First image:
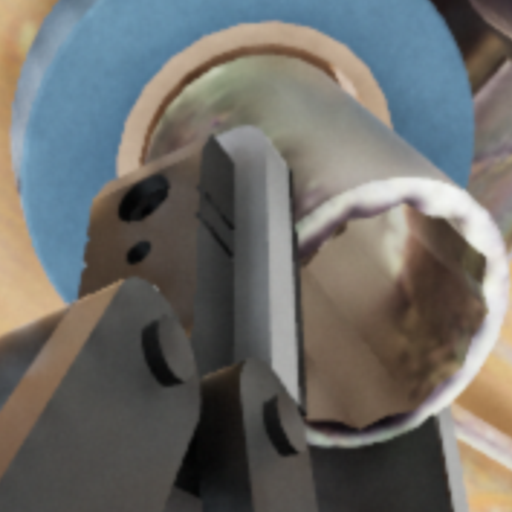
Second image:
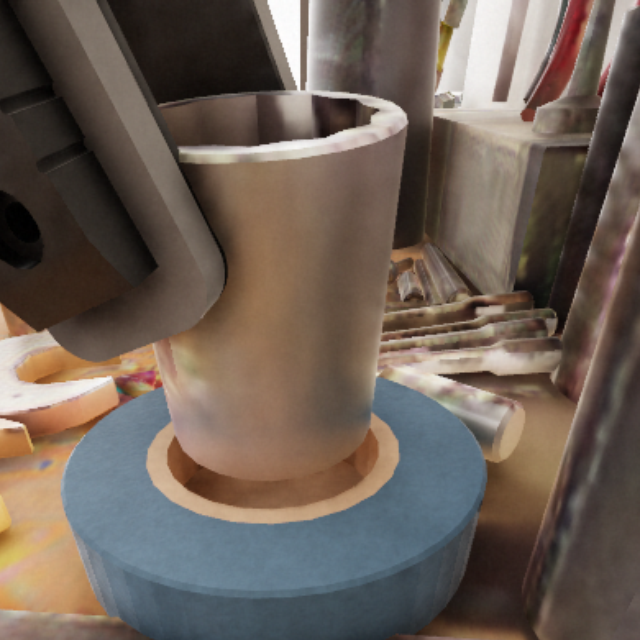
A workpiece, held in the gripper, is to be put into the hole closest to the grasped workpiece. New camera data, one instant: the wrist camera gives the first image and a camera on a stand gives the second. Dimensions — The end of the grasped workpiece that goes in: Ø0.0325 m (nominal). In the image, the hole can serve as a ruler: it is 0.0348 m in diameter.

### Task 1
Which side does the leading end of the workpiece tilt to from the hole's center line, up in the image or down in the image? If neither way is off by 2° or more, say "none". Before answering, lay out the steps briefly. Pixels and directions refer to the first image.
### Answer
Leading end at (252, 161)
30 mm back along its center line: (342, 272)
If it were straight, that would be at (321, 255)
The difference has a component of 19.7 px down in the image
At about 7.79 px/mm, that's 19.7 / 7.79 = 2.5 mm
Its back end leans asin(2.5 / 30) = 5° that way, so its leading end points up in the image
Answer: up
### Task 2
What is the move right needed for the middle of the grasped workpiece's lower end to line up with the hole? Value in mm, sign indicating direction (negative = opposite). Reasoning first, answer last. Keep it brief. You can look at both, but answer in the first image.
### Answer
Leading end at (252, 161), hole at (258, 161)
Gap along the axis ≈ 4.0 mm
Pushed straight in, it lands at (245, 151)
Its miss has a component of 13.6 px left
Scale that way ≈ 6.7 px/mm
Offset = 13.6 / 6.7 = 2.0 mm
Answer: 2.0
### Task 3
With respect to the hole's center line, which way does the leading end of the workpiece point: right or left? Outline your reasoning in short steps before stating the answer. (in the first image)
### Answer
Leading end at (252, 161)
30 mm back along its center line: (342, 272)
If it were straight, that would be at (321, 255)
The difference has a component of 22.5 px right
At about 7.97 px/mm, that's 22.5 / 7.97 = 2.8 mm
Its back end leans asin(2.8 / 30) = 5° that way, so its leading end points left
Answer: left
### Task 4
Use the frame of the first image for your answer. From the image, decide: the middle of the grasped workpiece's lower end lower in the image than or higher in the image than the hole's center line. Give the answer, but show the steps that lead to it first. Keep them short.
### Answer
Leading end at (252, 161), hole at (258, 161)
Gap along the axis ≈ 4.0 mm
Pushed straight in, it lands at (245, 151)
Its miss has a component of 11.1 px up in the image
Scale that way ≈ 6.58 px/mm
Offset = 11.1 / 6.58 = 1.7 mm
Answer: higher
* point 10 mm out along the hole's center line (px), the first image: (278, 188)
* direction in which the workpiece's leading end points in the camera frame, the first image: [-0.33, -0.27, 0.91]
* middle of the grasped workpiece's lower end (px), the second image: (272, 416)
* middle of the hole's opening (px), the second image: (272, 445)
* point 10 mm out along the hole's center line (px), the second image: (269, 389)
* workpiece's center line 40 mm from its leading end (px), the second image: (253, 119)
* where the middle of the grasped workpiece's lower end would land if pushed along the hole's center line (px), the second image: (273, 437)
